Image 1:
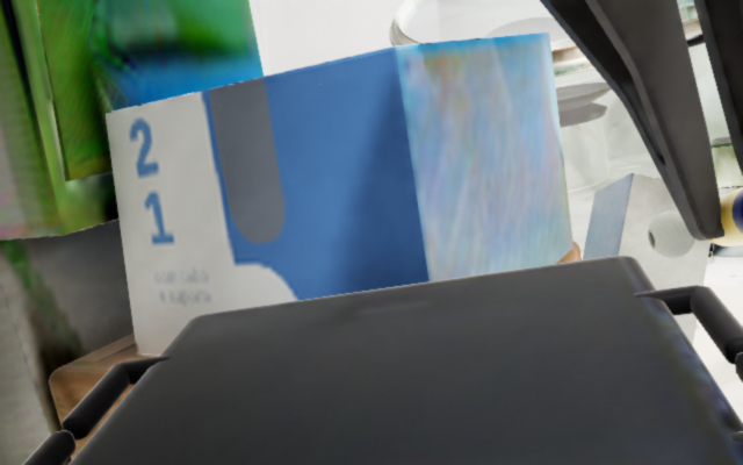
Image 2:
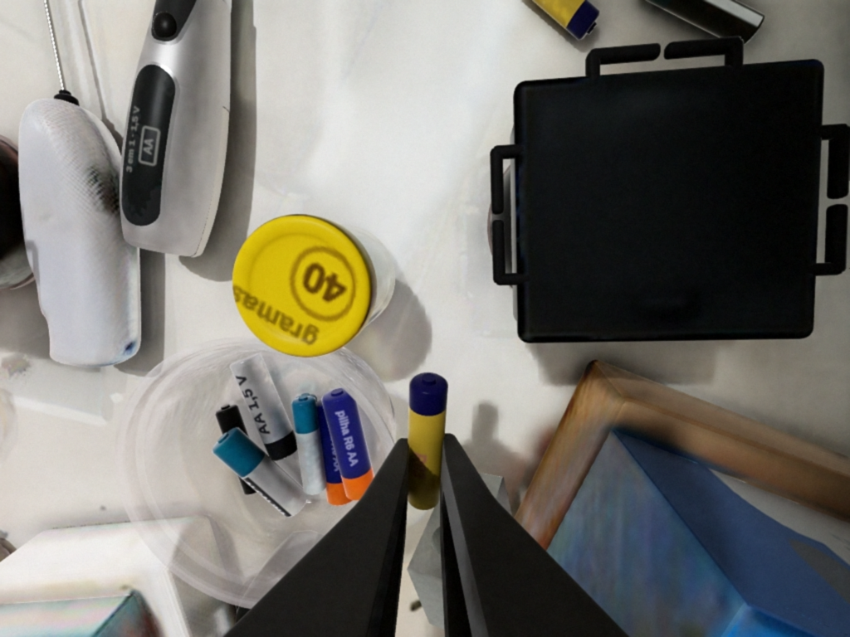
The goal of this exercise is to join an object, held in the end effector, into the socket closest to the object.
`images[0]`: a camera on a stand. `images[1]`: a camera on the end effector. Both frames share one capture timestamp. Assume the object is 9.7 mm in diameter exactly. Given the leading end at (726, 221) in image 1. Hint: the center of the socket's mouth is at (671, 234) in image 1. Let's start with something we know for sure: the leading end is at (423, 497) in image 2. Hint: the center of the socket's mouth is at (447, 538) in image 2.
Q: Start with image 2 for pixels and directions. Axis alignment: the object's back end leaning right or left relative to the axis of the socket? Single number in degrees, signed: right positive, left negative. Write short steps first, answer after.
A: Leading end at (423, 497)
30 mm back along its center line: (427, 416)
If it were straight, that would be at (396, 418)
The difference has a component of 29.7 px right
At about 3.87 px/mm, that's 29.7 / 3.87 = 7.7 mm
Its back end leans asin(7.7 / 30) = 15° that way, so its leading end points left
=> 15
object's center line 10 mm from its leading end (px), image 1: (736, 219)
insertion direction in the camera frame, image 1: [0.02, 0.09, 1.00]
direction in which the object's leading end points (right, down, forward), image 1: [0.28, 0.03, 0.96]
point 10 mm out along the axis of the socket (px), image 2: (441, 517)
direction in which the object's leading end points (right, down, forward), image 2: [-0.03, 0.90, 0.43]
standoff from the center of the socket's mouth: 19.9 mm
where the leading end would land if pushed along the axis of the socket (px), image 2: (438, 540)
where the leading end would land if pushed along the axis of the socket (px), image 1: (685, 231)
